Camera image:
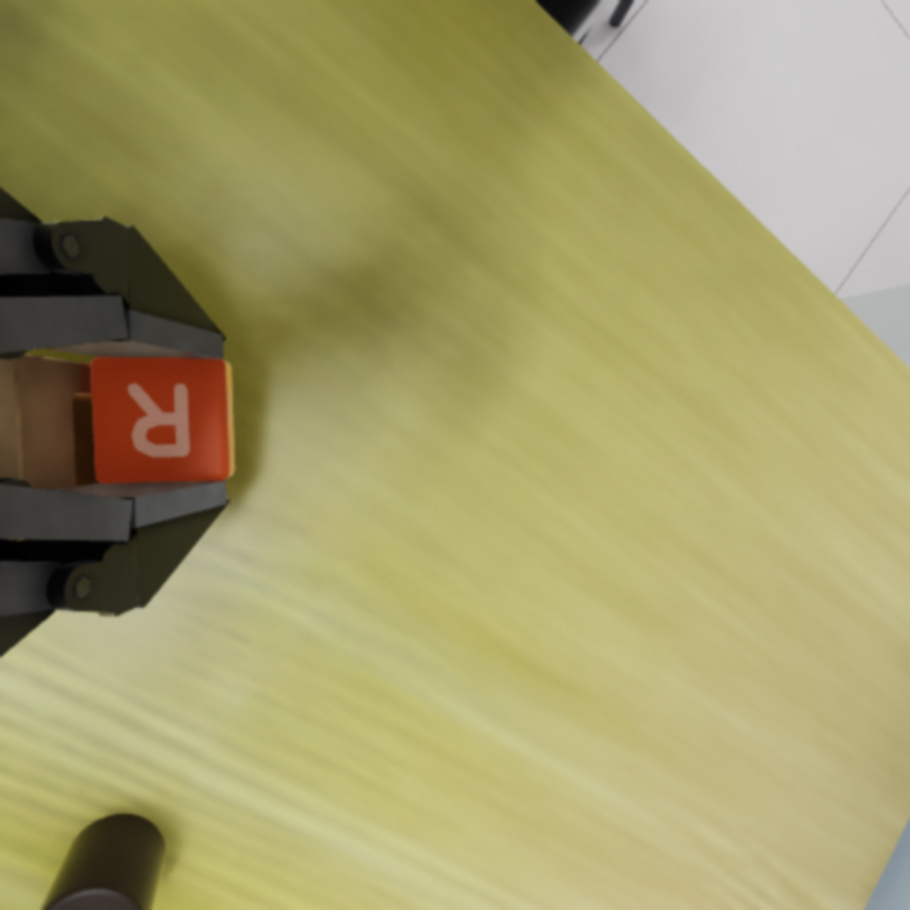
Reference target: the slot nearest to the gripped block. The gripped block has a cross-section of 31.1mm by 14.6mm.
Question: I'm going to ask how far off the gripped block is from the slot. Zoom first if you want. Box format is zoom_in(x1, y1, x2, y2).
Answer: zoom_in(0, 200, 350, 550)
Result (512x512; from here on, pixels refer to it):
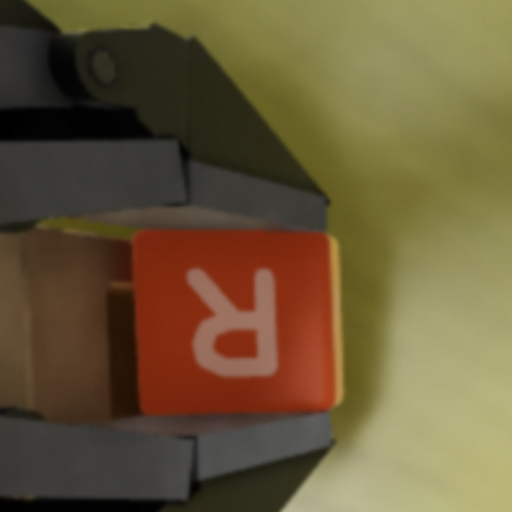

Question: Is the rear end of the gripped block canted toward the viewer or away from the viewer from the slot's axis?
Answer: away

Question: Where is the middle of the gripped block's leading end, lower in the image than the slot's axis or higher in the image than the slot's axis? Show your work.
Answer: Leading end at (146, 323), slot at (137, 379)
Gap along the axis ≈ 1.2 mm
Pushed straight in, it lands at (139, 323)
Its miss has a component of 55.5 px toward the top of the picture
Scale that way ≈ 5.88 px/mm
Offset = 55.5 / 5.88 = 9.4 mm
=> higher

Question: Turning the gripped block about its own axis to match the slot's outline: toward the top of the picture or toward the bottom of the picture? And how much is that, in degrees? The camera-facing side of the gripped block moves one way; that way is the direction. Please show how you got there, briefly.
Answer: Across its leading end, its midline runs from (142, 232) to (150, 413)
Matched to the slot, that would run from (142, 232) to (150, 413)
So it's rolled about 0°
=> 0°

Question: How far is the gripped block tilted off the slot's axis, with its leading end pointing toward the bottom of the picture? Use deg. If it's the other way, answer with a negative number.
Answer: 1

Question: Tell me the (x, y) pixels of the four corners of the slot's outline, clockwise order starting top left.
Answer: (105, 281), (158, 285), (165, 466), (113, 481)

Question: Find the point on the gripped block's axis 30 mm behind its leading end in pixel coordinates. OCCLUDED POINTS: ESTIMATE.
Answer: (330, 321)

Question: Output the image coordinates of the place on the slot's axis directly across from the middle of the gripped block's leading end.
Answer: (143, 379)
